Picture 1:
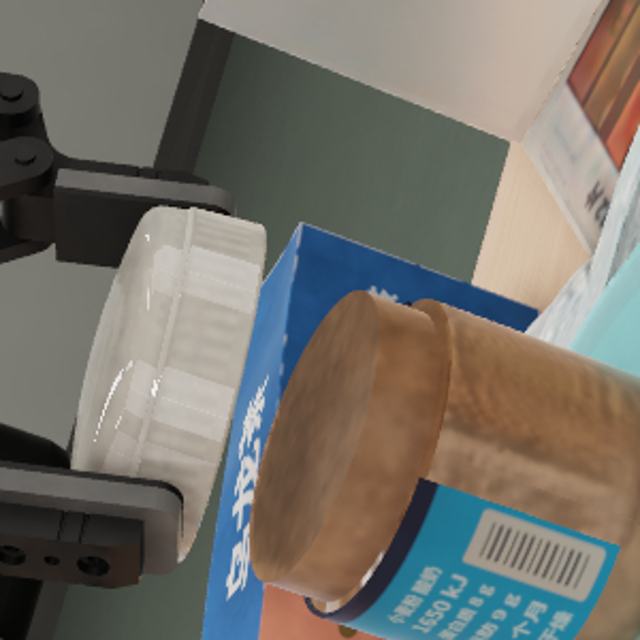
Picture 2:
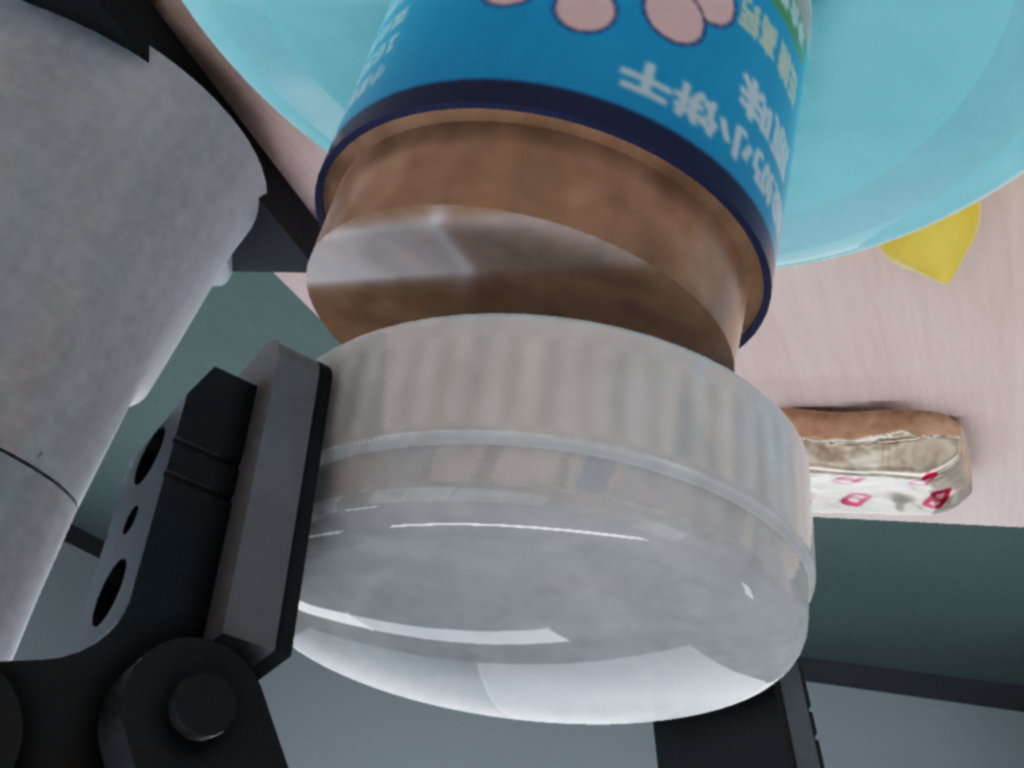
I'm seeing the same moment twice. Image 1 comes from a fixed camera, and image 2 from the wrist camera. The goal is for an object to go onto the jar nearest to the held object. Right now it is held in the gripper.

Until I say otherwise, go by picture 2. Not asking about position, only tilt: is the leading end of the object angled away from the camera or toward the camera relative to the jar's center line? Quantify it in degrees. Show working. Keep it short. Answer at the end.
If it were straight, the object would be seen about 69° from end-on
It's seen about 61° from end-on
Its rear end leans 69 - 61 = 8° toward the camera, so its leading end points away from the camera
=> Away, 8°
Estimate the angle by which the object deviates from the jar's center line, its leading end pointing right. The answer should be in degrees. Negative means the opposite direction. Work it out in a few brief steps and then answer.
Leading end at [537, 473]
20 mm back along its center line: [521, 615]
If it were straight, that would be at [500, 617]
The difference has a component of 18.9 px right
At about 8.05 px/mm, that's 18.9 / 8.05 = 2.3 mm
Its rear end leans asin(2.3 / 20) = 7° that way, so its leading end points left
=> -7
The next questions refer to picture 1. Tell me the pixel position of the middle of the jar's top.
[311, 435]
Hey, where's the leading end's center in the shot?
[221, 393]
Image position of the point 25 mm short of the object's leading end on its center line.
[101, 363]
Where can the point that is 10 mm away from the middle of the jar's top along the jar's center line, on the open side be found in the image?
[266, 419]
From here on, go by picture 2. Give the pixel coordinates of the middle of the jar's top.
[515, 343]
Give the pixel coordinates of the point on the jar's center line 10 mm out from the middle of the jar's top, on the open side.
[497, 404]
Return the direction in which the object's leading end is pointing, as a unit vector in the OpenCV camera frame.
[0.11, -0.82, 0.56]
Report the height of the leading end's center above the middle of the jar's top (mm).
18.5 mm
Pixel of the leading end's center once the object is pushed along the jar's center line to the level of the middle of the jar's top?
[568, 355]
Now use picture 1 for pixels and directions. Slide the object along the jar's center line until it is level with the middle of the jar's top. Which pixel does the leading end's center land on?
[305, 422]
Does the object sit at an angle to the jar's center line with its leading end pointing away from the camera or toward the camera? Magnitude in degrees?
Toward, 9°
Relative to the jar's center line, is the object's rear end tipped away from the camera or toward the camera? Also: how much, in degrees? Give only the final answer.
Away, 9°
